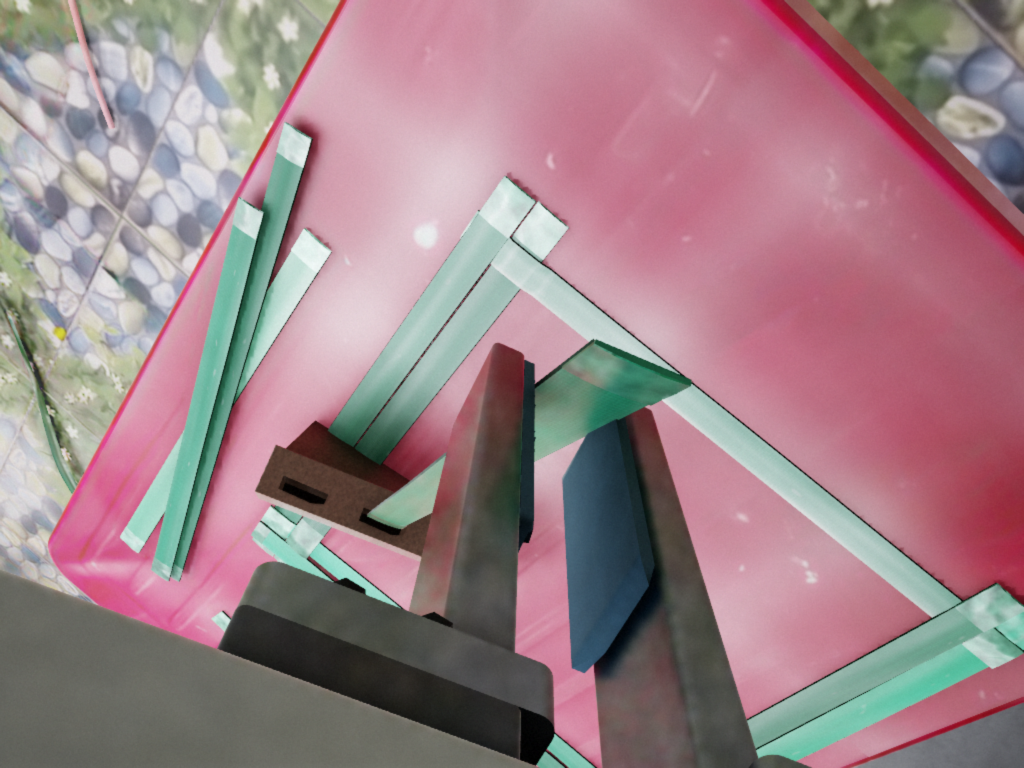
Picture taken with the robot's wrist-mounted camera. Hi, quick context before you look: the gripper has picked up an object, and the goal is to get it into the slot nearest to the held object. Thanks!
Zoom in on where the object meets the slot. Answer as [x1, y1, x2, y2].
[340, 480, 440, 580]
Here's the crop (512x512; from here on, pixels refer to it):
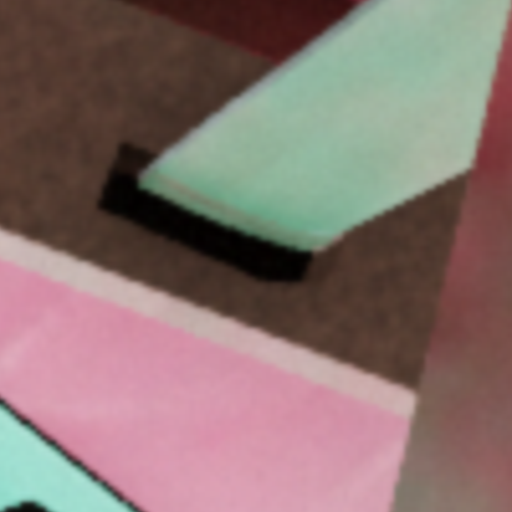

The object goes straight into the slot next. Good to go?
Not yet. Tilt the object's tail end 3° left, pivoting on its leading end. Then slide it straight in.

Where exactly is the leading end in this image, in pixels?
(224,216)

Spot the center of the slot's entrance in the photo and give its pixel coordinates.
(220,222)

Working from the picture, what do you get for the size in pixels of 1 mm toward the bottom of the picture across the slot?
11.8

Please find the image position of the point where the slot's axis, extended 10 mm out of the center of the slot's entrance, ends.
(229,215)

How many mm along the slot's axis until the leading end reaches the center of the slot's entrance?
Can't tell exactly when looking along the axis: about 0 to 41 mm. A side view would help.

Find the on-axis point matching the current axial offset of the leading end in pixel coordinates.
(226,217)

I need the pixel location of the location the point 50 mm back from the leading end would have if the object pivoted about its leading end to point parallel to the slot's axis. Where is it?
(278,173)
